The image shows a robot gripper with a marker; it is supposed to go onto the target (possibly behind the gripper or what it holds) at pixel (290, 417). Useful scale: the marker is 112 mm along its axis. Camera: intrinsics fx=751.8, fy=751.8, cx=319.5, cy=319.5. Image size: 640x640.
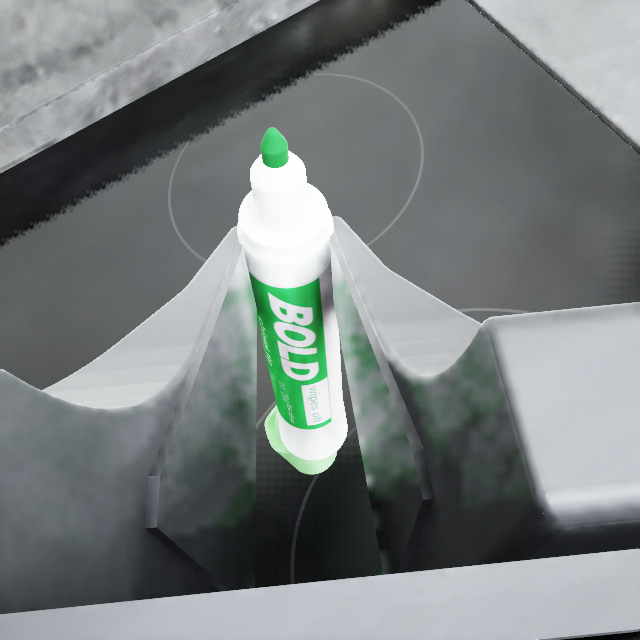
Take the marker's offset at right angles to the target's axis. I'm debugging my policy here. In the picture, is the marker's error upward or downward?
Downward
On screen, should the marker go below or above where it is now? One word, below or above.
above
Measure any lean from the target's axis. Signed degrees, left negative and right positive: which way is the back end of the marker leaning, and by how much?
+10.2°
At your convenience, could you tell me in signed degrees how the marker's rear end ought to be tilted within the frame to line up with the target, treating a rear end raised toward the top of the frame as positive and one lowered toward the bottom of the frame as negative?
-1.7°
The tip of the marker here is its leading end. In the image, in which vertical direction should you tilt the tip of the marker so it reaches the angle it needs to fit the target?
Up
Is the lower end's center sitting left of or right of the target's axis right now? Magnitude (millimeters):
Right, 7.7 mm
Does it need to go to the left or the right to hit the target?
left
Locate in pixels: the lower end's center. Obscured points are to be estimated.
[313, 428]
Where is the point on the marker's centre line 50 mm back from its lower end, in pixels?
[300, 337]
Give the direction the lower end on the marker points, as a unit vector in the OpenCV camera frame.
[0.05, 0.53, 0.85]
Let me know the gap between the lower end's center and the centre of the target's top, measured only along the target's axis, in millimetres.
3.4 mm
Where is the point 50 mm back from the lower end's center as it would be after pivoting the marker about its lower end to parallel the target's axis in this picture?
[261, 345]
